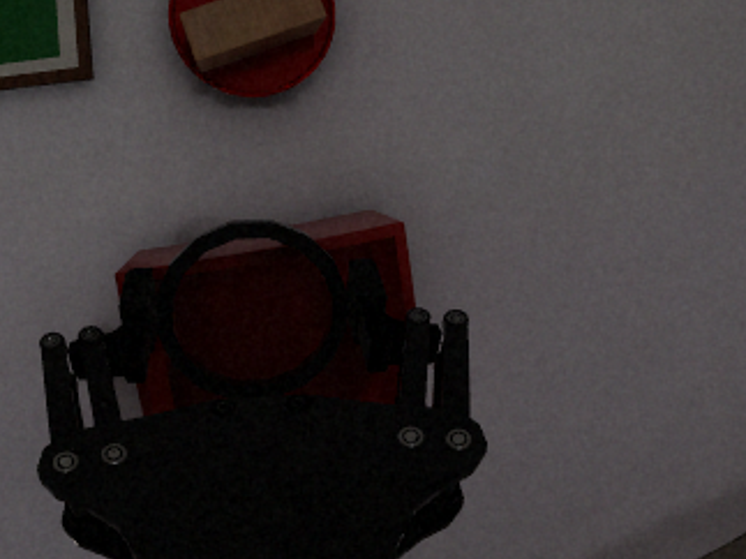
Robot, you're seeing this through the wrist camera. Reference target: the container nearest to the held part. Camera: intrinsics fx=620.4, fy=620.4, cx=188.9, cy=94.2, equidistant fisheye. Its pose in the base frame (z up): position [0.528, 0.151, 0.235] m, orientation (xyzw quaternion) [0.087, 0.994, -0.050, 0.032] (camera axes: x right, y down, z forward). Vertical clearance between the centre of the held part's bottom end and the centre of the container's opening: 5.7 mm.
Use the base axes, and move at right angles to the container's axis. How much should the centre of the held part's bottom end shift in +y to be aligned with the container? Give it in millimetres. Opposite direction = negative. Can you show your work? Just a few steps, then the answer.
Move right ≈ 5.5 mm, along [-1.00, 0.00, 0.00]
Move away from the camera ≈ 29.0 mm, along [0.00, 1.00, 0.00]
y: 5.5 × 0.0 + 29.0 × 1.0 = 29.0 mm
Answer: 29.0
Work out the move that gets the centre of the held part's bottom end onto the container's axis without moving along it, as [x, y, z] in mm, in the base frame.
[-5.4, 29.0, 0.0]
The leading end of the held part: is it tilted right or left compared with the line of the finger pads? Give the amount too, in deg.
Unclear from this view: probably between 18 degrees left and 12 degrees right. A closer look or another angle would help.
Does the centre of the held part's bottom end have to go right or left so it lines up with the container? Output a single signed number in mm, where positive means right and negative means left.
5.5
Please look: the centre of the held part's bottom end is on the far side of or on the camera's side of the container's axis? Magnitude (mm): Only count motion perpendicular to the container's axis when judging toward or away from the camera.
29.0 mm to the camera's side
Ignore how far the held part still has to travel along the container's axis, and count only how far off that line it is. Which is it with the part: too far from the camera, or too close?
Too close to the camera, 29.0 mm.
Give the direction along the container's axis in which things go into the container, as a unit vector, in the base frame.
[0.00, 0.00, -1.00]
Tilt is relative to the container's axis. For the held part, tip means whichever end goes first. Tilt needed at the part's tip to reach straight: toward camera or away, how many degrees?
Away, 4°
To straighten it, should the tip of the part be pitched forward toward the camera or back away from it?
The tip should be pitched back away from the camera.
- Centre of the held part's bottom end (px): [252, 310]
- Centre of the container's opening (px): [282, 387]
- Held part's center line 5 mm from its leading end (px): [252, 315]
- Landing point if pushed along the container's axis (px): [251, 305]
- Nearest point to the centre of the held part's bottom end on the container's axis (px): [283, 394]
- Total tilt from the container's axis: 4 degrees
